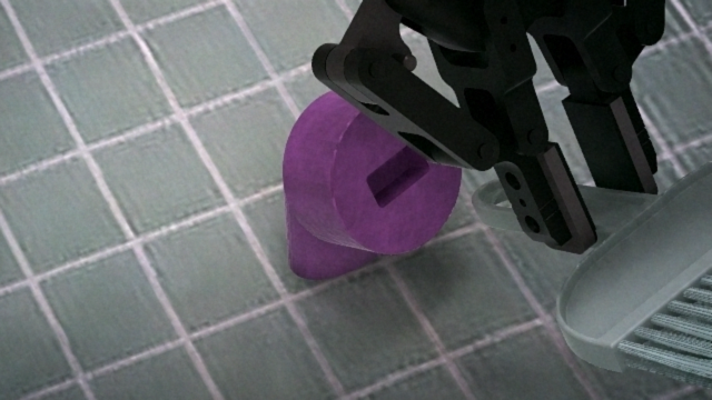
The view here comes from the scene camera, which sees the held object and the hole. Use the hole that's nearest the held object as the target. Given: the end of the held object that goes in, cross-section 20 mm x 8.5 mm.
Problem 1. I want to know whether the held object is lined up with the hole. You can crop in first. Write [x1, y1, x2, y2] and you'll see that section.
[200, 0, 590, 390]
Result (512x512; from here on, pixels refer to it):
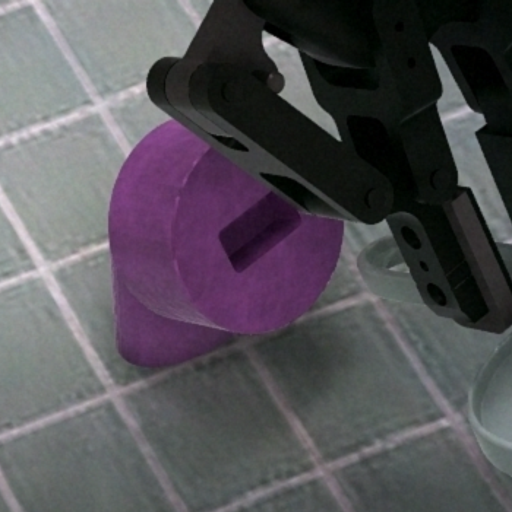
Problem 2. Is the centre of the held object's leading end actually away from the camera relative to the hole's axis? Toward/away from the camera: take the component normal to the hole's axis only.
Yes
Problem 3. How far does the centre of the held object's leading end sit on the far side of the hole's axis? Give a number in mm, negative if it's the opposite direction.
10.2
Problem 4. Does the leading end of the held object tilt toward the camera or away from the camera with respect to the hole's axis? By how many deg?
0°
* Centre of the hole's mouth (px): (260, 228)
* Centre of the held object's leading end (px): (371, 257)
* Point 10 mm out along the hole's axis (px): (283, 232)
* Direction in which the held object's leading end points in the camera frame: [-0.58, -0.12, 0.81]
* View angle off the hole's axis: 37°
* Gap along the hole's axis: 34.6 mm
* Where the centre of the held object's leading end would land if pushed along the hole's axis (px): (289, 243)
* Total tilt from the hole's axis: 0°
